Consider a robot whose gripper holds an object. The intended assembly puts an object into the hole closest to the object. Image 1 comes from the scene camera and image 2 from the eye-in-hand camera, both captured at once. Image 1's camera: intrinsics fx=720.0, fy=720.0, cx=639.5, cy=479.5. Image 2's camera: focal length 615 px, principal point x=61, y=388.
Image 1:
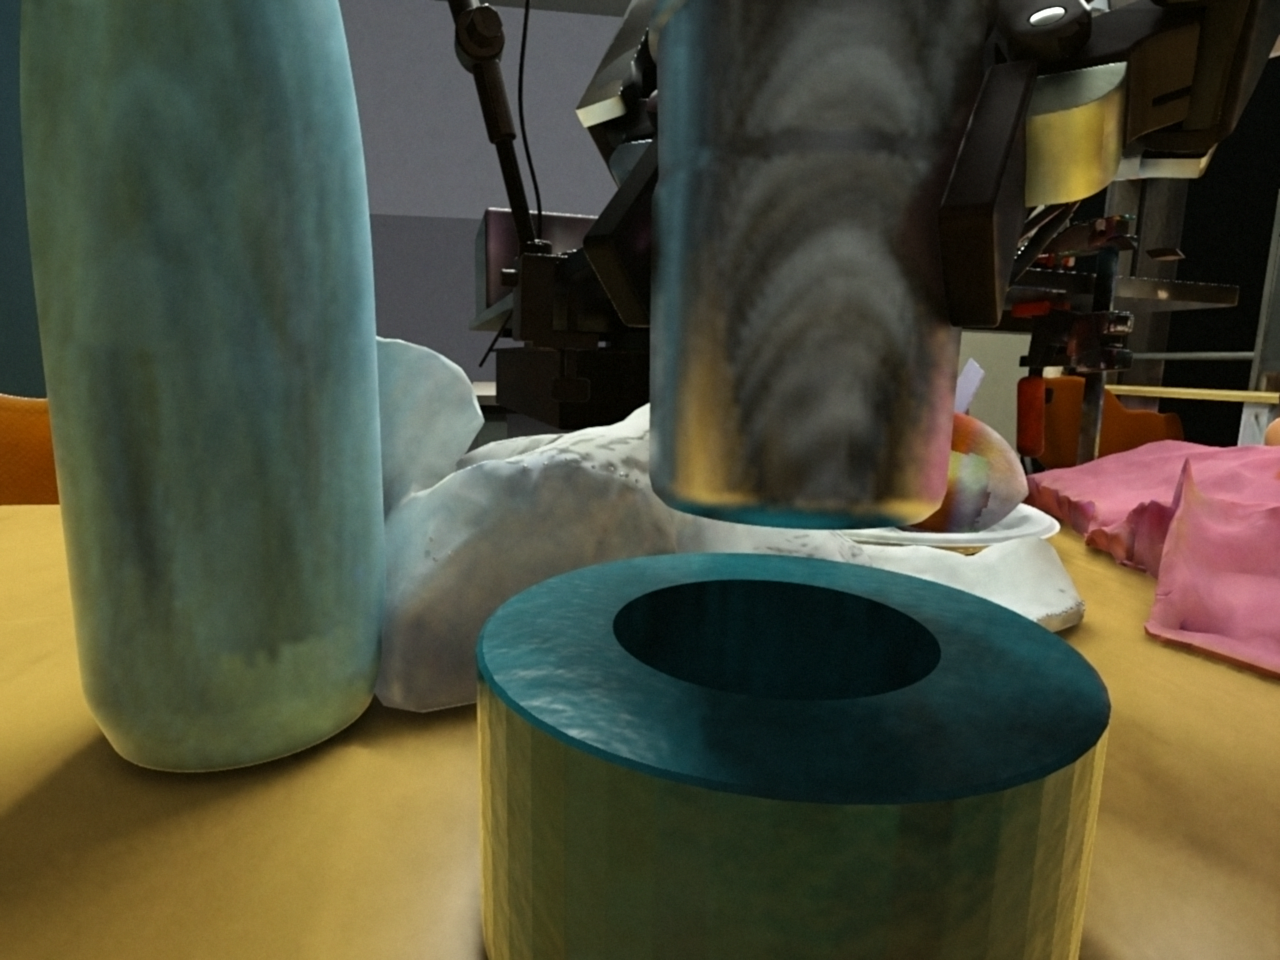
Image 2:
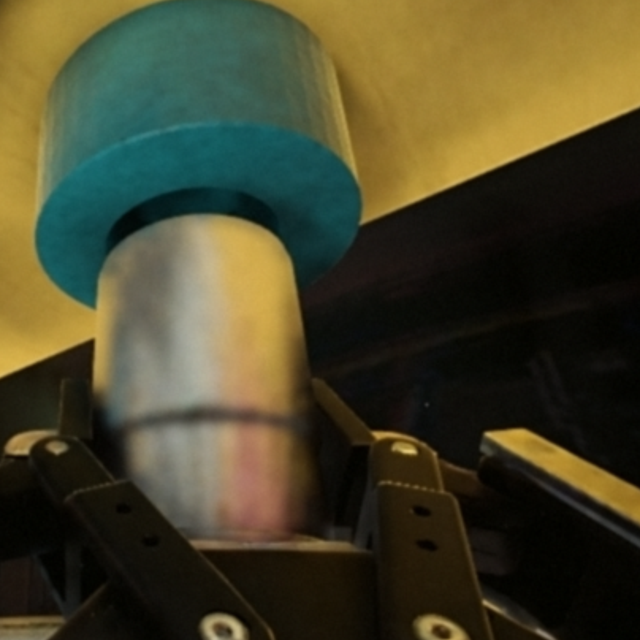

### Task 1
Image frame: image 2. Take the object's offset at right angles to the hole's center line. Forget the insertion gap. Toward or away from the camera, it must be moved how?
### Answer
Away from the camera

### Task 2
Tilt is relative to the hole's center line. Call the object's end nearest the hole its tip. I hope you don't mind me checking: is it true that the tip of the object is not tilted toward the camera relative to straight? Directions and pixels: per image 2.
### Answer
Yes

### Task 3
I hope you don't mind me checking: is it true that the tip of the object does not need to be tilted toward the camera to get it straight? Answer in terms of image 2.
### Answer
No

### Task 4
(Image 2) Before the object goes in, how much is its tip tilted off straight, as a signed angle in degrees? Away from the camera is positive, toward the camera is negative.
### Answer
+3.0°
